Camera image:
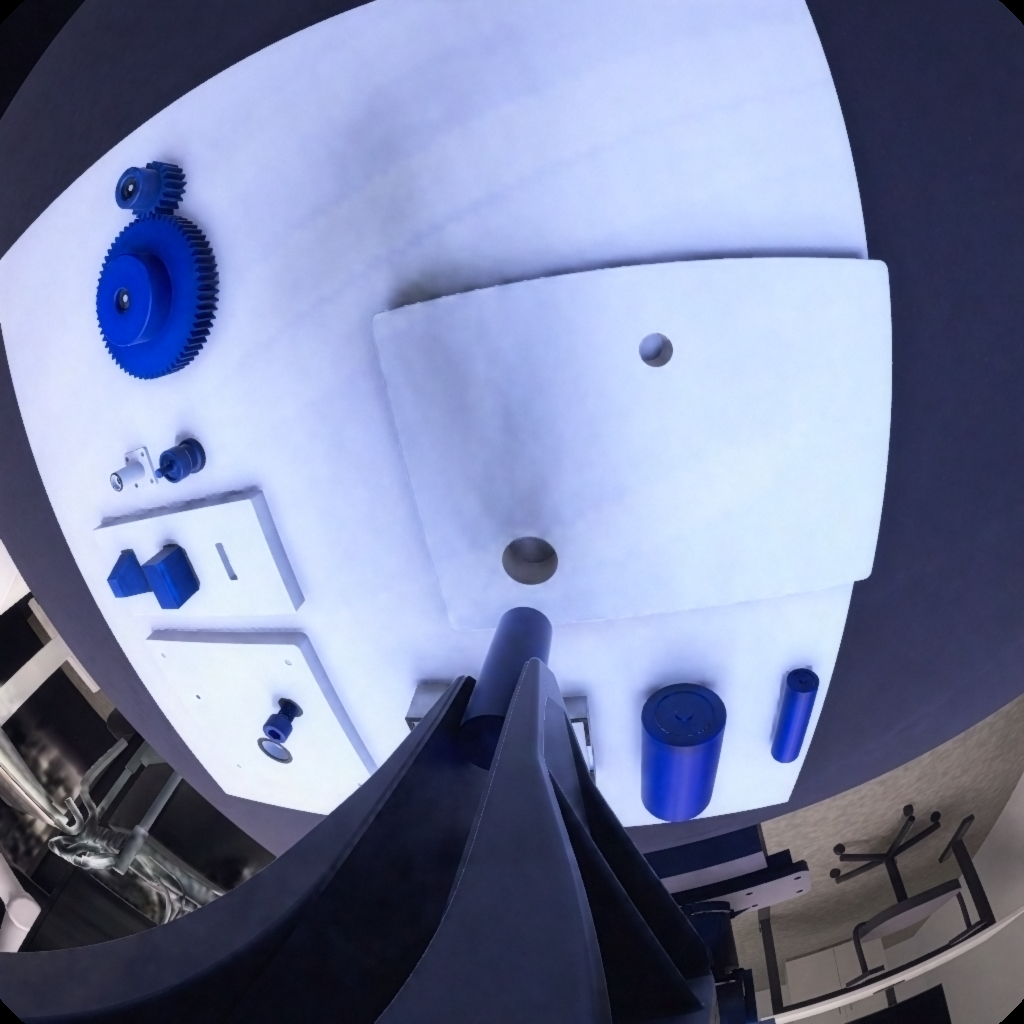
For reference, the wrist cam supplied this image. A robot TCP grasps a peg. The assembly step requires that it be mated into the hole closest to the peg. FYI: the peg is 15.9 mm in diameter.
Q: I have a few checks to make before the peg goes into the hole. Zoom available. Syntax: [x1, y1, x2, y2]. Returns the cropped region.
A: [400, 540, 750, 890]
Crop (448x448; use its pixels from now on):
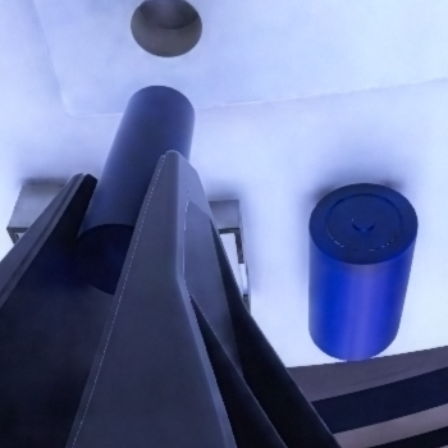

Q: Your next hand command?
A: Tilt the peg's tail end 3° right and 9° away from the camera, pivoting on its leading end. Move the peg 1.5 mm left and 11.6 mm towards the camera. Then push it straight in.
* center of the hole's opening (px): (166, 27)
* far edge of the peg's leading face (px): (155, 145)
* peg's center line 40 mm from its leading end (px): (131, 227)
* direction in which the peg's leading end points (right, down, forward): [0.14, -0.25, 0.96]
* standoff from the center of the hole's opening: 19.6 mm
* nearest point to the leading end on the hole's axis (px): (159, 73)
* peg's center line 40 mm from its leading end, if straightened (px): (139, 255)
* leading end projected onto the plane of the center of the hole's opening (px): (166, 67)
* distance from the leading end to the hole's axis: 11.7 mm
